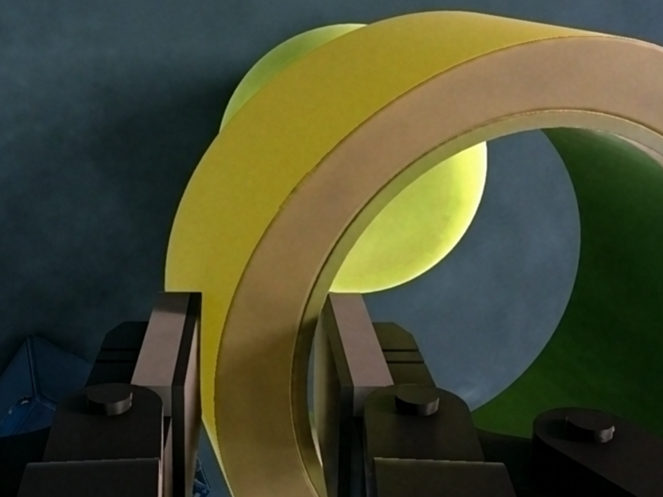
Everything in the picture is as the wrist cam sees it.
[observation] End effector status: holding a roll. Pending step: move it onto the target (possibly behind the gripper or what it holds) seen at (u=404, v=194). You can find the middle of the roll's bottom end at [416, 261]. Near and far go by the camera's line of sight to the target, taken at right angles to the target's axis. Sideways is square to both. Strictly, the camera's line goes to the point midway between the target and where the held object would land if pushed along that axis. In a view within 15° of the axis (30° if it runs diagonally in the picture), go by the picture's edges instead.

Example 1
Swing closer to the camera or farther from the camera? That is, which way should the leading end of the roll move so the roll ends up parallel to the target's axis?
closer
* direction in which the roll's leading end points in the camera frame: [-0.25, -0.23, 0.94]
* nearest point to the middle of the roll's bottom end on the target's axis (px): [424, 208]
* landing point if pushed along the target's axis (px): [397, 246]
